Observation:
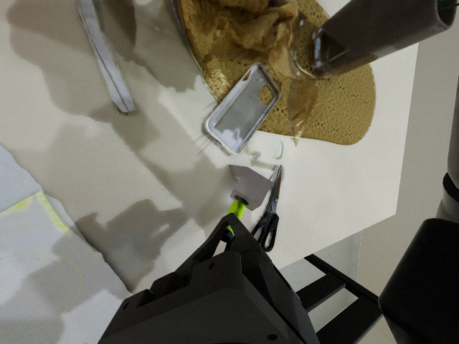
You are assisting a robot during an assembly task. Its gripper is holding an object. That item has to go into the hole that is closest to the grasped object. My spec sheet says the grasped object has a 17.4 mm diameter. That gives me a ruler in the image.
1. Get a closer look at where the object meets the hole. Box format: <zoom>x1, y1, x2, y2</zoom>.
<zoom>180, 160, 280, 260</zoom>
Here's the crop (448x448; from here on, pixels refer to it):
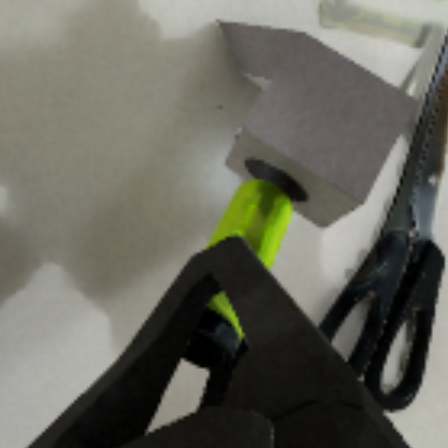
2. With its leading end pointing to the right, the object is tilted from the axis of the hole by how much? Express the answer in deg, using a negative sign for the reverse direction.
-4
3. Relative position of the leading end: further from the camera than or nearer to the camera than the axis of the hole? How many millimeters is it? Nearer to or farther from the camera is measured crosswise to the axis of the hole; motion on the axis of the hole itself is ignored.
Unclear from this view: probably between 5 mm nearer and 8 mm further. A closer look or another angle would help.
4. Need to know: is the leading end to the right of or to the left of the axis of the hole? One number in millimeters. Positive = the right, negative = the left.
0
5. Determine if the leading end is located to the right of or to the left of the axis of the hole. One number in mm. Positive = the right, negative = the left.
0
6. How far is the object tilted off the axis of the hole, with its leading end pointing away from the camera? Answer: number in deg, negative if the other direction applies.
25
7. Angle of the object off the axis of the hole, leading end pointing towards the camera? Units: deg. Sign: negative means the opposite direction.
-25
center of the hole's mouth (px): (275, 180)
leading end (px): (265, 199)
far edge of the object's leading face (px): (256, 216)
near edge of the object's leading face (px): (274, 182)
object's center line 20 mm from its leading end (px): (240, 252)
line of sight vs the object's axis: 49°
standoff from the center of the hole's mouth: 7 mm
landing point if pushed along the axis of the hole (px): (278, 178)
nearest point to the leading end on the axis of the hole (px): (263, 201)
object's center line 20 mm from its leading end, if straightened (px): (228, 260)
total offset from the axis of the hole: 3 mm
